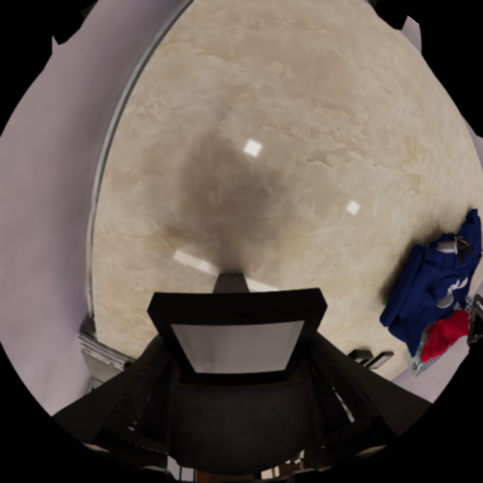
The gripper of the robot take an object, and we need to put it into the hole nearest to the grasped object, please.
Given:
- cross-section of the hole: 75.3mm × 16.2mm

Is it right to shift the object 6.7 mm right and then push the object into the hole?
Not yet. That move goes the wrong way. Swing the object's tail end 5° away from the camera, pivoting on its leading end. Shift the object 6.7 mm left. Then guide it straight in.
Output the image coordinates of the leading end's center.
(240, 370)
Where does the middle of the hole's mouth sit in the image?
(230, 375)
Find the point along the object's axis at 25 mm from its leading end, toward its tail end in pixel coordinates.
(239, 354)
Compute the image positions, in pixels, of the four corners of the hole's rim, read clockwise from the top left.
(176, 362), (285, 360), (289, 380), (172, 382)
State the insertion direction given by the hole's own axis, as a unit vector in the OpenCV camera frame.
[0.02, 0.90, 0.43]
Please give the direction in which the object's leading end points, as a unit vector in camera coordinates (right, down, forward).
[0.01, 0.86, 0.51]
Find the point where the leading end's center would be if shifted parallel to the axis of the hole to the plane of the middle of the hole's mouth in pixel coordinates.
(240, 372)
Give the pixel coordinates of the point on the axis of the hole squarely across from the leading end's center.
(230, 373)
